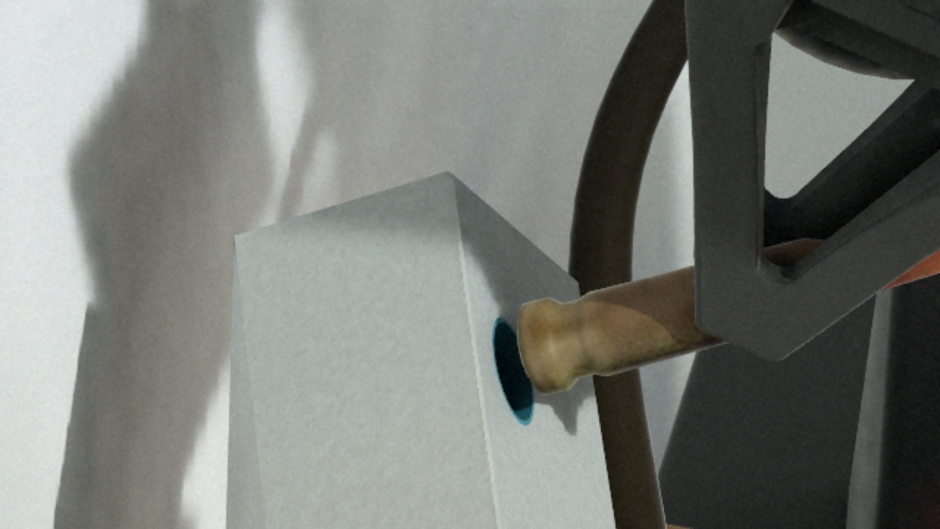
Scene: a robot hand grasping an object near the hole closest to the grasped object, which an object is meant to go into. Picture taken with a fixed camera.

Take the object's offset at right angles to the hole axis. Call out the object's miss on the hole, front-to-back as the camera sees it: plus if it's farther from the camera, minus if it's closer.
-1.4 mm
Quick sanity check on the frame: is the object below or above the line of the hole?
Above
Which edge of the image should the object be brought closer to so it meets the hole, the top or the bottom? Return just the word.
bottom
